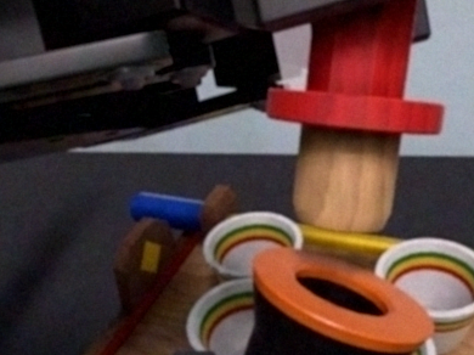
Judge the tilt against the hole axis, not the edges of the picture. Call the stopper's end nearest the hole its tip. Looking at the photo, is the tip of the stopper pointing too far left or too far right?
It's pointing too far right.
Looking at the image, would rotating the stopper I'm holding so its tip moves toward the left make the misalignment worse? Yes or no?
No
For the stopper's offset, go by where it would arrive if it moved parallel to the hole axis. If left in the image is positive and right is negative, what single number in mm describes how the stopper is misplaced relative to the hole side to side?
+3.8 mm
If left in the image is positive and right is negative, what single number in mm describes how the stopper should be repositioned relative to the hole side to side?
-3.8 mm
